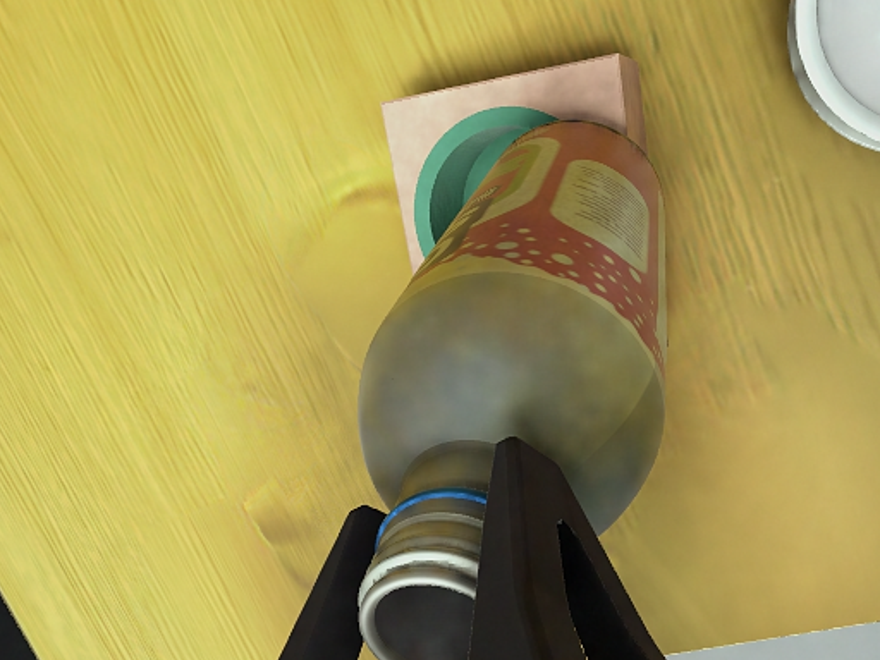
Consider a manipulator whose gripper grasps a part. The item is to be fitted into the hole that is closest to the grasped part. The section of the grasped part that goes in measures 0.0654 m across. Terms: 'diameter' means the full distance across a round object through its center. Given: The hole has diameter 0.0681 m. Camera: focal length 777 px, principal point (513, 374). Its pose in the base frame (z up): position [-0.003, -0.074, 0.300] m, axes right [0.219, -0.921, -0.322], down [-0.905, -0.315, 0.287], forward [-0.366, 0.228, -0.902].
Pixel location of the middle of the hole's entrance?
(509, 218)
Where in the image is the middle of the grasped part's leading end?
(573, 211)
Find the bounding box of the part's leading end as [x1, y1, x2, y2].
[485, 119, 664, 294]
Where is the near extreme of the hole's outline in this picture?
(591, 189)
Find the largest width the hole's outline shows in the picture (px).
179
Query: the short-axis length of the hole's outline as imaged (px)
165
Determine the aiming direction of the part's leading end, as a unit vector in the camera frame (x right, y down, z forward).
[0.17, -0.50, 0.85]
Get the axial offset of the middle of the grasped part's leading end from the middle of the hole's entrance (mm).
10.9
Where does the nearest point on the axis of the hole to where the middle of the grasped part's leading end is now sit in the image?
(500, 221)
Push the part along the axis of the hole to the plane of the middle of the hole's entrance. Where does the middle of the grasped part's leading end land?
(580, 208)
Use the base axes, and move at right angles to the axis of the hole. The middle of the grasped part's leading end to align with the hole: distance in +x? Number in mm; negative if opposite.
-10.8
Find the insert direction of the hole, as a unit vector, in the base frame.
[0.00, 0.00, -1.00]
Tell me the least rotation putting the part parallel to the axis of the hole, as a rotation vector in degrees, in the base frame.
[-11, 10, 0]
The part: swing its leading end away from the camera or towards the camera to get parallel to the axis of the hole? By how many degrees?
4° towards
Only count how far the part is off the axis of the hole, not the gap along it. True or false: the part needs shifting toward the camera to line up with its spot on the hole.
False
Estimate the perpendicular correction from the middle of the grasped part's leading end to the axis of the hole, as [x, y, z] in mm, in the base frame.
[-10.8, 26.1, 0.0]
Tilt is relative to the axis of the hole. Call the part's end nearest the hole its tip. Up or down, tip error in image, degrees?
Up 15°
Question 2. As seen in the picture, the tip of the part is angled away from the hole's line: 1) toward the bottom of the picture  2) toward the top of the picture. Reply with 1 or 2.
2
